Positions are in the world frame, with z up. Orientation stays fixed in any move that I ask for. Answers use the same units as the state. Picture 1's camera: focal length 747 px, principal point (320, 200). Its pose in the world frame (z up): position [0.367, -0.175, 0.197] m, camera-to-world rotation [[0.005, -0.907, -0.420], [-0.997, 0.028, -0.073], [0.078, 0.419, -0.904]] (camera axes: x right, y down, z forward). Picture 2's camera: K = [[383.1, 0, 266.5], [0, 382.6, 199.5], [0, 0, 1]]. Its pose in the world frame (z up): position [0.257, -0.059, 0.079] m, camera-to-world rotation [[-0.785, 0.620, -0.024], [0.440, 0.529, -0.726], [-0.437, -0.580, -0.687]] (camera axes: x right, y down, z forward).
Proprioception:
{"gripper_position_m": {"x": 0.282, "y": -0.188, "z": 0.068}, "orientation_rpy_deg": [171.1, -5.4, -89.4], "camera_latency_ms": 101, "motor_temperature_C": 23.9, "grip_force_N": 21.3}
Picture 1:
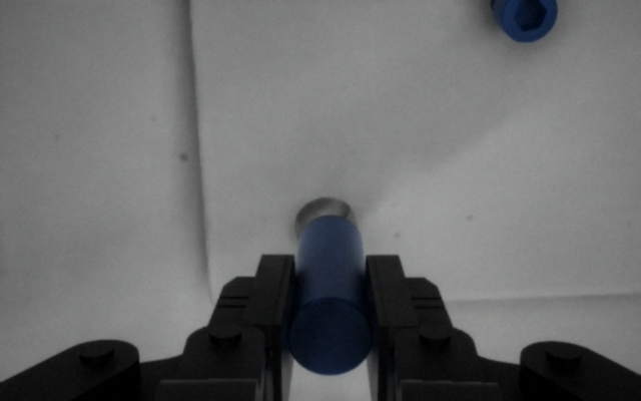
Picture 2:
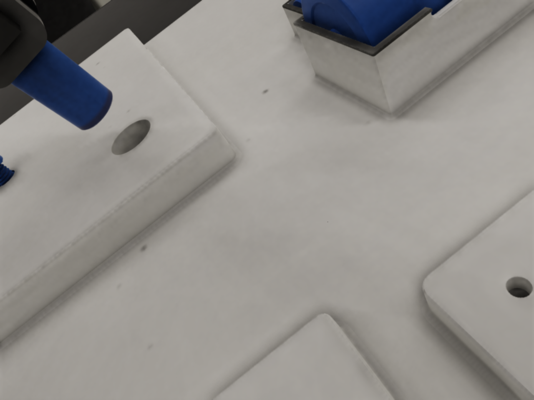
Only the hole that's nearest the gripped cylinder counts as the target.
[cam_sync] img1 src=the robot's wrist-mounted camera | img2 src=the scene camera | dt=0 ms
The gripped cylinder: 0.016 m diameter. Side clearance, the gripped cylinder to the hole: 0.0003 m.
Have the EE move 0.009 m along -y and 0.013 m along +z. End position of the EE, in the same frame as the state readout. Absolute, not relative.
{"x": 0.282, "y": -0.197, "z": 0.081}
